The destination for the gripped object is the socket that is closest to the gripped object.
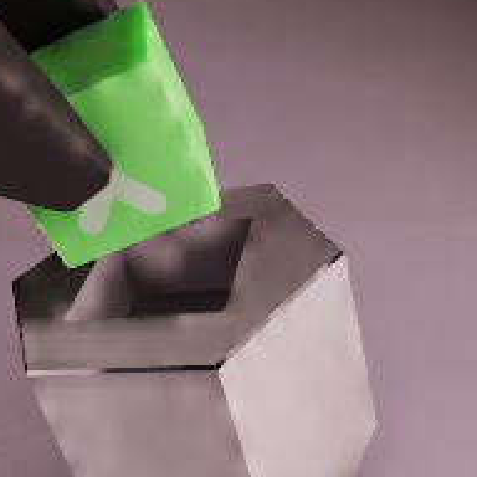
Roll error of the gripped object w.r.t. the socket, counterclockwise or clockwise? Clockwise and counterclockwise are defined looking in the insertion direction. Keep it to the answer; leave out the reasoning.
counterclockwise
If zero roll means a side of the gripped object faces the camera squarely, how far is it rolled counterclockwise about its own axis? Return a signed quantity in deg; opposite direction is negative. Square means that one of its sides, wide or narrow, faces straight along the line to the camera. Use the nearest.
-13
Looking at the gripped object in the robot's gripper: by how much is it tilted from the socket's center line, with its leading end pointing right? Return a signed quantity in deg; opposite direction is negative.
9
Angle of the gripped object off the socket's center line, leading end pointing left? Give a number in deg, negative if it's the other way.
-9
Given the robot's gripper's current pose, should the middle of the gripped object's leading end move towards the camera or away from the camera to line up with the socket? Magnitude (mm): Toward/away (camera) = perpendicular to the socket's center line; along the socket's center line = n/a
away, 0.5 mm
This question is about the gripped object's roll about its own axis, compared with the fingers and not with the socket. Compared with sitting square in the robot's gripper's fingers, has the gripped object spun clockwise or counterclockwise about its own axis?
counterclockwise
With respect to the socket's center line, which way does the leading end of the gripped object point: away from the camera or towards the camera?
away
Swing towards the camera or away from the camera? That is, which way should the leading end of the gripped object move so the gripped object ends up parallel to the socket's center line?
towards
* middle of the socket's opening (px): [161, 267]
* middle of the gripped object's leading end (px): [140, 197]
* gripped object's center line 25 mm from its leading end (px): [72, 74]
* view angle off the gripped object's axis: 61 degrees
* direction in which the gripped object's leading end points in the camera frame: [0.43, 0.72, 0.54]
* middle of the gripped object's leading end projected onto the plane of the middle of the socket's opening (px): [163, 267]
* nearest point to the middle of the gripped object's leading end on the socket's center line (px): [138, 196]
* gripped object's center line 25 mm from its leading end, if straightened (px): [95, 60]
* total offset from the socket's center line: 0.6 mm
